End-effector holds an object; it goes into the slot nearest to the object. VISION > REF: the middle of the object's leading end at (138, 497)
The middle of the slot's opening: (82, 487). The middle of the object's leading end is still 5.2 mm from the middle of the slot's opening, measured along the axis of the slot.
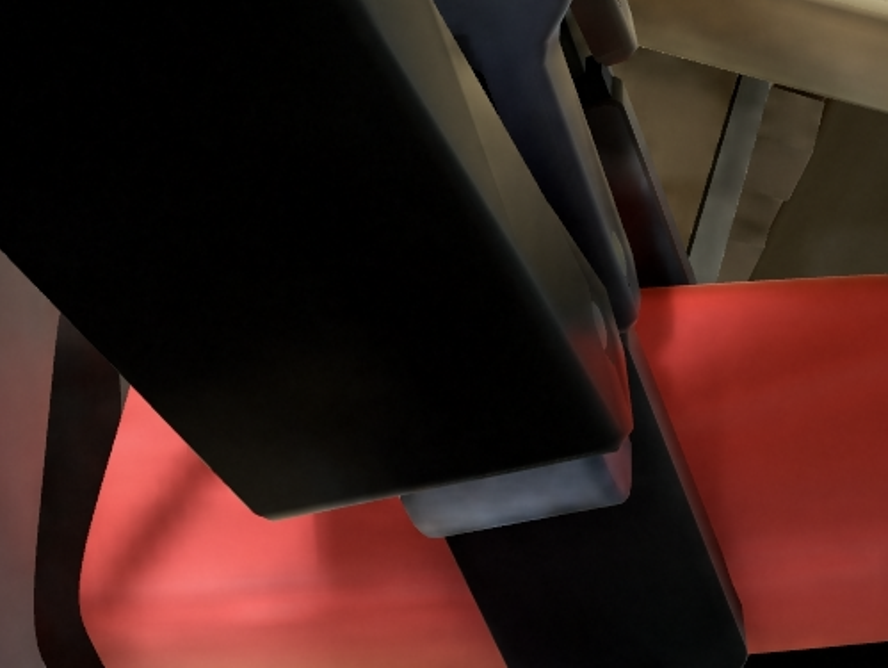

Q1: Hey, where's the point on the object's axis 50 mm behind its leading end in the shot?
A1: (577, 465)
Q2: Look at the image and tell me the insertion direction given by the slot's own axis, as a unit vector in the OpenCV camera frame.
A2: [-0.96, 0.18, 0.23]
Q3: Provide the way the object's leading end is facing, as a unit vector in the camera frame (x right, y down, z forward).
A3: [-0.95, 0.13, 0.29]
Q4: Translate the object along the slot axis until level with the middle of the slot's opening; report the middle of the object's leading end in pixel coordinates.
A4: (95, 502)
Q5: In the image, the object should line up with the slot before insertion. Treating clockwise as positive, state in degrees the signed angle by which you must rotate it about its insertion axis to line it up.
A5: -14°
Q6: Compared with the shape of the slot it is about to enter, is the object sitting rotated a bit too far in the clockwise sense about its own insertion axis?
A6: Yes
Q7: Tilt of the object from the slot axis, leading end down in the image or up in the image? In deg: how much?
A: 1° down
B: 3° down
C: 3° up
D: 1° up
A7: C
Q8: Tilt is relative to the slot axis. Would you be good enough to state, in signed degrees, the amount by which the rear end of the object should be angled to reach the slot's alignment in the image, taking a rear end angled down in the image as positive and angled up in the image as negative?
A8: -3°
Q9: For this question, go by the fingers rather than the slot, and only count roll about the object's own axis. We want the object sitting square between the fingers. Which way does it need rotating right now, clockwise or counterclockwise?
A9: It needs rotating clockwise, by 9°.
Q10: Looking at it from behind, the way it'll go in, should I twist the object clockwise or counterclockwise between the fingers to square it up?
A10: clockwise
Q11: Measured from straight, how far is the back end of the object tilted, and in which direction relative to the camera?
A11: 3°, toward the camera
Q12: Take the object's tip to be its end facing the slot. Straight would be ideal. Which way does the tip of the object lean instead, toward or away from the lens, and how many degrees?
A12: Away from the lens, 3°
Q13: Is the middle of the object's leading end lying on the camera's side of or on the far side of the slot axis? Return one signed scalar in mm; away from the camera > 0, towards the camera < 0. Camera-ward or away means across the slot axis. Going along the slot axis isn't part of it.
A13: 4.0
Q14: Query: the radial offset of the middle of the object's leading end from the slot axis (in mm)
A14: 4.4 mm
